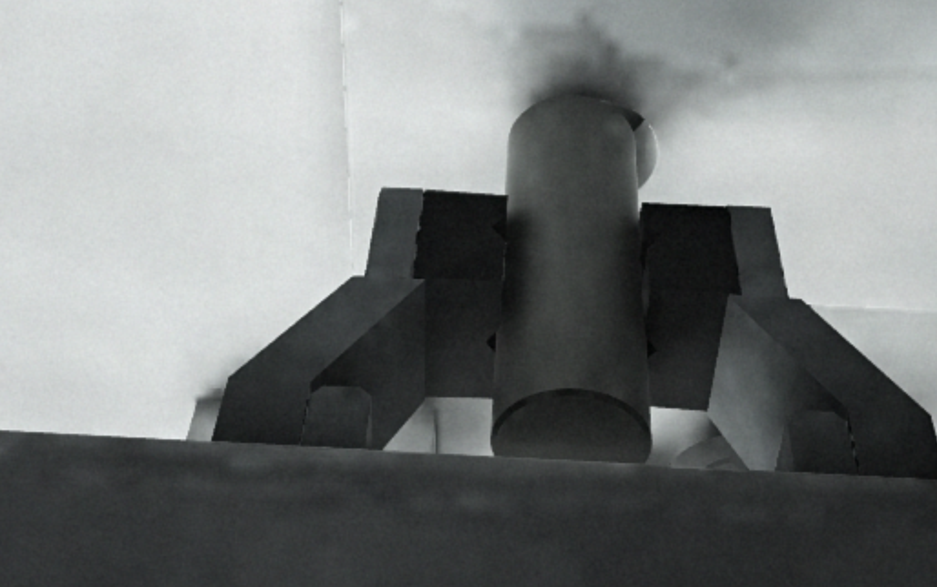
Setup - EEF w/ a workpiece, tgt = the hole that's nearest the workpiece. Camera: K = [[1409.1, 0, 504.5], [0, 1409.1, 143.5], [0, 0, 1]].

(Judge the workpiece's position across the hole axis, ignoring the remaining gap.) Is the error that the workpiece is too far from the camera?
No

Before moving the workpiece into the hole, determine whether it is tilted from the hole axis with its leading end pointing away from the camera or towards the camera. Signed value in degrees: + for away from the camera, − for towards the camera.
-2

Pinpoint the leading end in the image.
(571, 144)

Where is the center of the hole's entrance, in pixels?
(592, 154)

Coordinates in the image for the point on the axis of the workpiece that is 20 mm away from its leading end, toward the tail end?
(571, 250)

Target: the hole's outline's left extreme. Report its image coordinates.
(527, 155)

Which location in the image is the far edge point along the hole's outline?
(593, 205)

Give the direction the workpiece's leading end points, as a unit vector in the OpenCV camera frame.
[0.04, -0.62, 0.78]

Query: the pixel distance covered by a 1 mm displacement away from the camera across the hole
6.2

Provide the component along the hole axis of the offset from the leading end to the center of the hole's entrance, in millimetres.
2.3

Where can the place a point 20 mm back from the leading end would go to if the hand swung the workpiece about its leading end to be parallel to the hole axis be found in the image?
(571, 245)

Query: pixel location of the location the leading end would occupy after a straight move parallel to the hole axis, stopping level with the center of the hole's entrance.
(571, 133)
